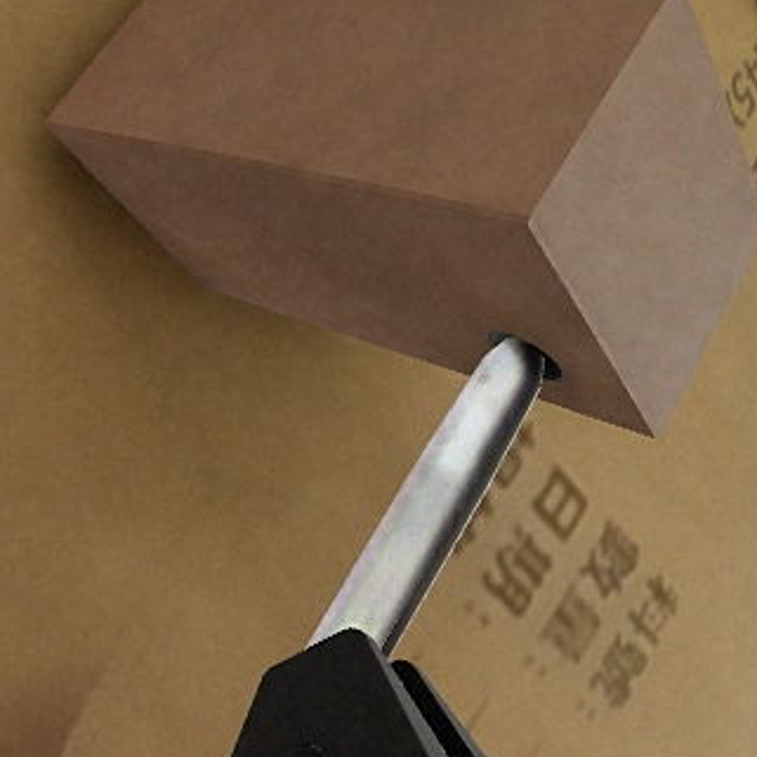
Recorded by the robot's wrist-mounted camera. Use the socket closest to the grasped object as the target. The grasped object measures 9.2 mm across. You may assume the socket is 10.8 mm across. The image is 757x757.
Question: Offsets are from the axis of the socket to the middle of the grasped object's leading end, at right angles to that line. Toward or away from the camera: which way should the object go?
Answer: Away from the camera
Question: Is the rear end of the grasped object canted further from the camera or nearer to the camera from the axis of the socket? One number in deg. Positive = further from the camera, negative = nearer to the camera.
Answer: -1.5
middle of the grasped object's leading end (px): (526, 348)
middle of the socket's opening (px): (526, 356)
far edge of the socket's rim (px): (519, 367)
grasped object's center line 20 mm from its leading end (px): (450, 477)
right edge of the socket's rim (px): (561, 377)
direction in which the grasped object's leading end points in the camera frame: [0.49, -0.82, 0.30]
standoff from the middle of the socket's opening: 1.5 mm
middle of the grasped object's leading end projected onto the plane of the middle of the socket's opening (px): (532, 338)
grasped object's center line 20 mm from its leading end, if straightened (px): (449, 478)
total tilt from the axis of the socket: 1.5 deg
